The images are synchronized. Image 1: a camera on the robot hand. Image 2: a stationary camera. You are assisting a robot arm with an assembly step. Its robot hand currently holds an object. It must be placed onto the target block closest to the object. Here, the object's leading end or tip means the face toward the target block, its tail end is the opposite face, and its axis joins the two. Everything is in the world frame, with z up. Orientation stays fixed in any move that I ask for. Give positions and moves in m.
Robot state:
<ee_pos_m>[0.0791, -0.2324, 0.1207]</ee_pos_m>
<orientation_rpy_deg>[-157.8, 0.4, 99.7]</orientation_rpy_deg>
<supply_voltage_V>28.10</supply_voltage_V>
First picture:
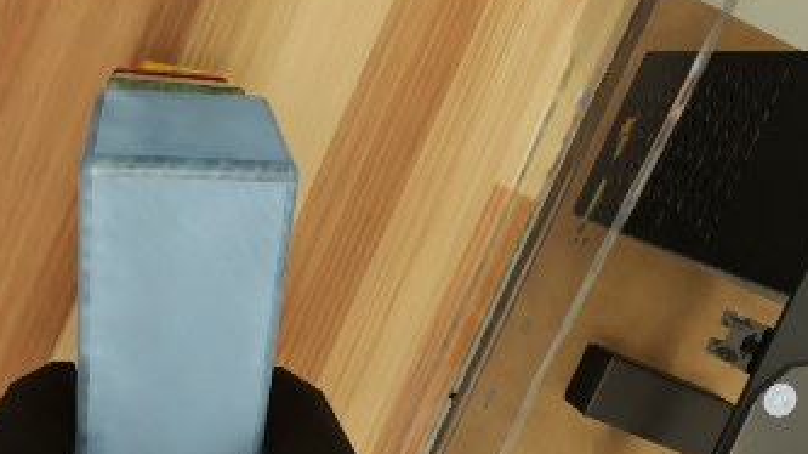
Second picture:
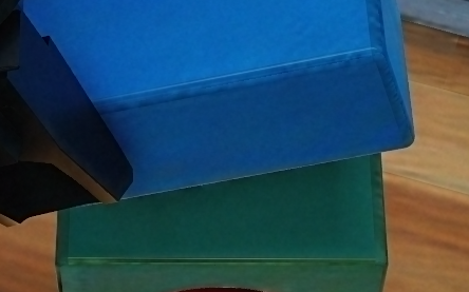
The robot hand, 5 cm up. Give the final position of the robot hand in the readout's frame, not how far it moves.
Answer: [0.0791, -0.2324, 0.1707]
